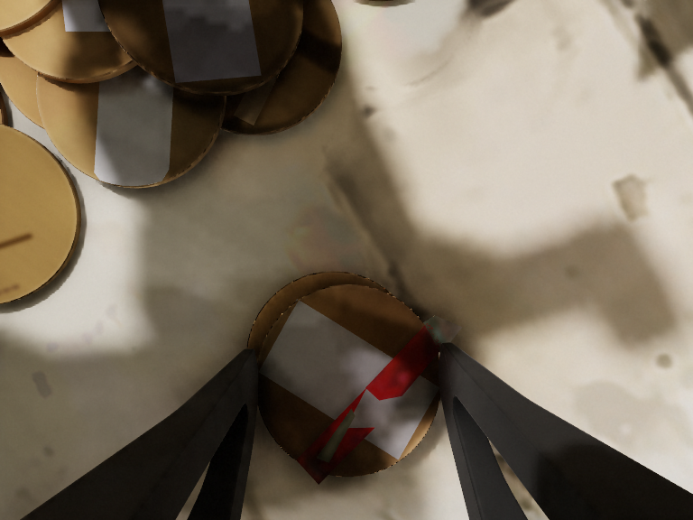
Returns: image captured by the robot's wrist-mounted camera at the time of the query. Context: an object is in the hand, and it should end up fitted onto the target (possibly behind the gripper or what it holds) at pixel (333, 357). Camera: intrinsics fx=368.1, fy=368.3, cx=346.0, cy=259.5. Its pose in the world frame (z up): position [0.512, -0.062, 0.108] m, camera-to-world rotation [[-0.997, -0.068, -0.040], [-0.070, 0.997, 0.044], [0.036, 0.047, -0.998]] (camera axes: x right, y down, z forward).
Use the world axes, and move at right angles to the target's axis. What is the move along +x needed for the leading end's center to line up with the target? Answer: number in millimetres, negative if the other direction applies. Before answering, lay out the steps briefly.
Move right ≈ -4.4 mm, along [-0.99, -0.13, 0.00]
Move farther from the camera ≈ -3.8 mm, along [-0.13, 0.99, 0.00]
x: -4.4 × -0.99 + -3.8 × -0.13 = 4.8 mm
Final answer: 4.8
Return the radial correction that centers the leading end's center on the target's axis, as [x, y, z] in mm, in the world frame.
[4.9, -3.2, 0.0]
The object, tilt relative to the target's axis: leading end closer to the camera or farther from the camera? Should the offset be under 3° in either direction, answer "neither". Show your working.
Leading end at (348, 376)
10 mm back along its center line: (350, 384)
If it were straight, that would be at (350, 390)
The difference has a component of 5.4 px closer to the camera
At about 3.57 px/mm, that's 5.4 / 3.57 = 1.5 mm
Its tail end leans asin(1.5 / 10) = 9° that way, so its leading end points farther from the camera
Final answer: farther
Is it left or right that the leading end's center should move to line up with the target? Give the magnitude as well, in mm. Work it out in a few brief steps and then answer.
Leading end at (348, 376), target at (333, 357)
Gap along the axis ≈ 7.3 mm
Pushed straight on, it lands at (347, 368)
Its miss has a component of 13.8 px right
Scale that way ≈ 3.11 px/mm
Offset = 13.8 / 3.11 = 4.4 mm
Final answer: left, 4.4 mm
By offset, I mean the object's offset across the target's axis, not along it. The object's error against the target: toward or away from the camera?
Away
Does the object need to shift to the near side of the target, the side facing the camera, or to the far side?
near
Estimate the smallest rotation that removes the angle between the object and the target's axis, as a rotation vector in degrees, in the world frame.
[-9, -1, 0]
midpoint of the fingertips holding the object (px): (348, 361)
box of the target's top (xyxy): [245, 270, 419, 442]
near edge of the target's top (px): (327, 270)
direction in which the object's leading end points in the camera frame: [-0.03, 0.11, 0.99]
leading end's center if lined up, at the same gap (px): (333, 365)
